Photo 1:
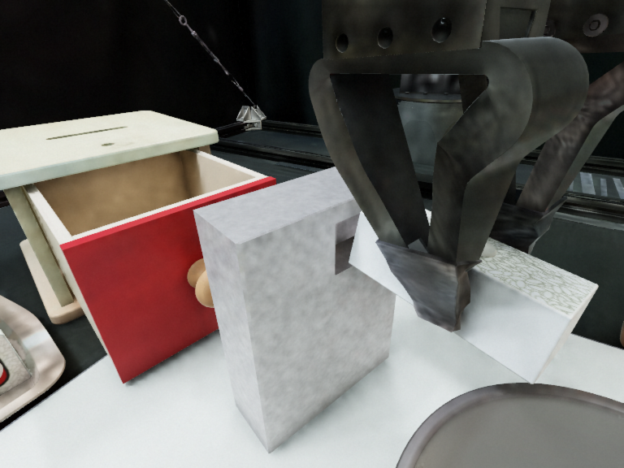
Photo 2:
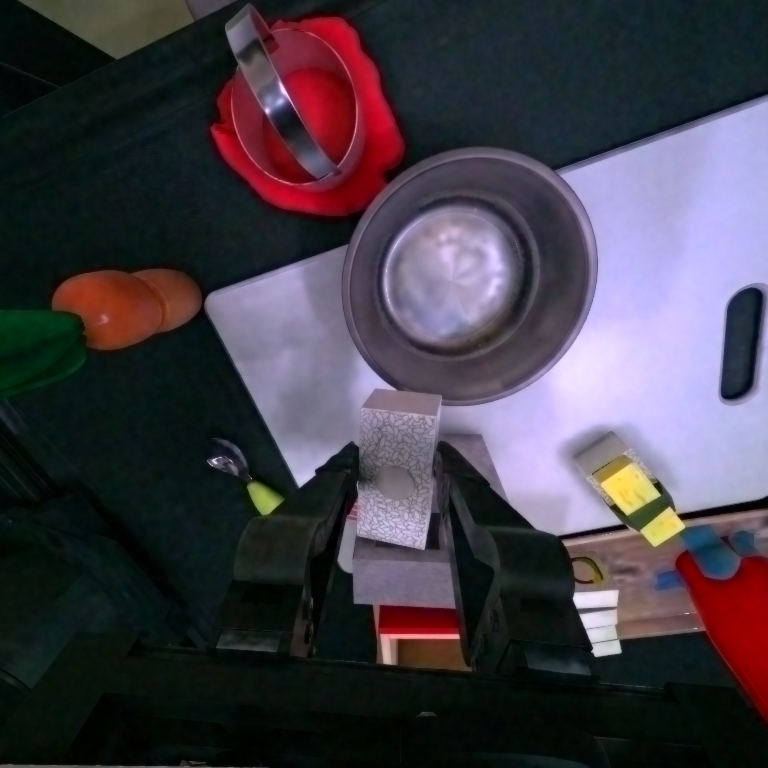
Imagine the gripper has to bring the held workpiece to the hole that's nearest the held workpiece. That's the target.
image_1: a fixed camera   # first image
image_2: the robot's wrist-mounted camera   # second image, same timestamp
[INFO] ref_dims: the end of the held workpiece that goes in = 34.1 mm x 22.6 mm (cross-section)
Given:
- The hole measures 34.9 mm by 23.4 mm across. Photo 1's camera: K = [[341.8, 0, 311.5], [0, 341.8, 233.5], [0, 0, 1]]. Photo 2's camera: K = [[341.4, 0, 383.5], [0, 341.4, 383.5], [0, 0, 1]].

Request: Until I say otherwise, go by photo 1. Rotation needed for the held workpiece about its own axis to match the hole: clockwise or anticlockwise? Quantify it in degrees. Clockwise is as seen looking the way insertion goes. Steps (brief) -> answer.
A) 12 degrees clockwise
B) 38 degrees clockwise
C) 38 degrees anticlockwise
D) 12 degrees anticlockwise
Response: Across its leading end, its midline runs from (374, 254) to (387, 206)
Matched to the hole, that would run from (377, 253) to (383, 207)
So it's rolled about 12° clockwise
=> D
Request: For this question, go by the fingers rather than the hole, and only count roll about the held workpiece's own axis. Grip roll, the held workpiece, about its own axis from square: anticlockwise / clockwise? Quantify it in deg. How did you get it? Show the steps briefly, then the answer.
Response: Across its leading end, its midline runs from (374, 254) to (387, 206)
Square in the fingers, that would run from (377, 253) to (383, 207)
So it's rolled about 11° clockwise
=> Clockwise, 11 degrees
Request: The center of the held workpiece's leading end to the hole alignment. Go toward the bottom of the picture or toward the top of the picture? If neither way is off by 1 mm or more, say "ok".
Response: Down
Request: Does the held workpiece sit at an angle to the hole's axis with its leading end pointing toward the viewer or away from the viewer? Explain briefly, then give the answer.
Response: Leading end at (380, 231)
50 mm back along its center line: (498, 293)
If it were straight, that would be at (500, 287)
The difference has a component of 1.2 px away from the viewer
At about 0.83 px/mm, that's 1.2 / 0.83 = 1.4 mm
Its back end leans asin(1.4 / 50) = 2° that way, so its leading end points toward the viewer
=> Toward
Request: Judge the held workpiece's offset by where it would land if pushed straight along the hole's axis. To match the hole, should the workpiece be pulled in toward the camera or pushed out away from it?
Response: Pulled in
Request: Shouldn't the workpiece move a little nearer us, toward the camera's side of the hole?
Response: Yes
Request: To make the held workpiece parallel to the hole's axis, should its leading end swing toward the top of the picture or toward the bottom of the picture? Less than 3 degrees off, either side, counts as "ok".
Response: ok
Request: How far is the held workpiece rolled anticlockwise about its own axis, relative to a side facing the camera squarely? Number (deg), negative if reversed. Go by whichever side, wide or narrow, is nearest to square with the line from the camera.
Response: +25
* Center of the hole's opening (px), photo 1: (366, 235)
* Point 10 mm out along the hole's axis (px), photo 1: (385, 245)
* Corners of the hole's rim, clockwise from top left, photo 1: (335, 223), (395, 197), (391, 245), (334, 275)
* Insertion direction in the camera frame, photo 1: [-0.64, -0.37, 0.68]
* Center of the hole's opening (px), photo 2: (409, 529)
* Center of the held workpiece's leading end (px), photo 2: (394, 526)
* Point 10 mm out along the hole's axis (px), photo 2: (409, 514)
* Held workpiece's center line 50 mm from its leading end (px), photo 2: (397, 441)
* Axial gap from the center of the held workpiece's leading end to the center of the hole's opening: 1.3 mm
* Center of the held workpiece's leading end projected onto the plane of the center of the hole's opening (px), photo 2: (394, 528)
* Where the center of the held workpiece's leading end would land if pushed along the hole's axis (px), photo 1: (378, 230)
